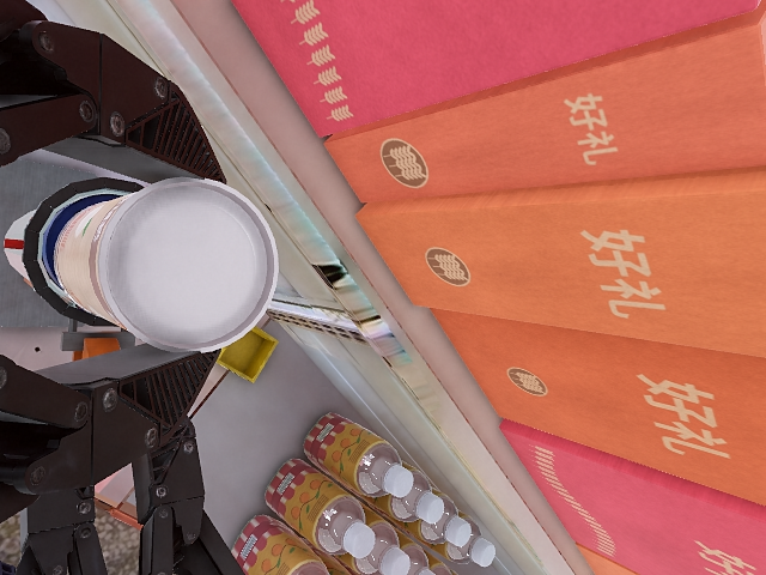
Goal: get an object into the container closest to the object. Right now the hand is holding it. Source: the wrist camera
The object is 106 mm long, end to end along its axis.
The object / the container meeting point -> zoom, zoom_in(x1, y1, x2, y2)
zoom_in(10, 110, 270, 370)
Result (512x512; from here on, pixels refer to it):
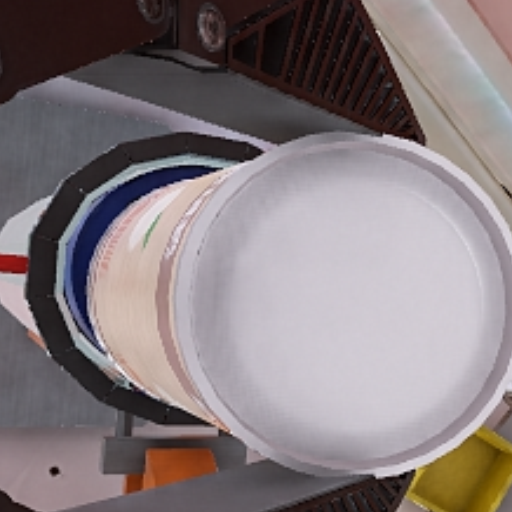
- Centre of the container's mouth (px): (206, 281)
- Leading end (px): (226, 296)
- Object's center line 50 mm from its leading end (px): (281, 300)
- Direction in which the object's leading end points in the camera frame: [-0.65, -0.06, 0.76]

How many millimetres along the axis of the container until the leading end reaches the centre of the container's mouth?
Can't tell exactly from nearly end-on: roughly 0 to 14 mm. A side view would help.
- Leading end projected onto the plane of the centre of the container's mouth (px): (217, 295)
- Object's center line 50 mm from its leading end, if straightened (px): (279, 303)

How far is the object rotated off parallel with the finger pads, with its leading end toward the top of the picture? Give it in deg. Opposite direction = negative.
0

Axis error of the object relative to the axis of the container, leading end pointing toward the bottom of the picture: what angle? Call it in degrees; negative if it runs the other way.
+1

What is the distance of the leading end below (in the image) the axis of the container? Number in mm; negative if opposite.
+3.6
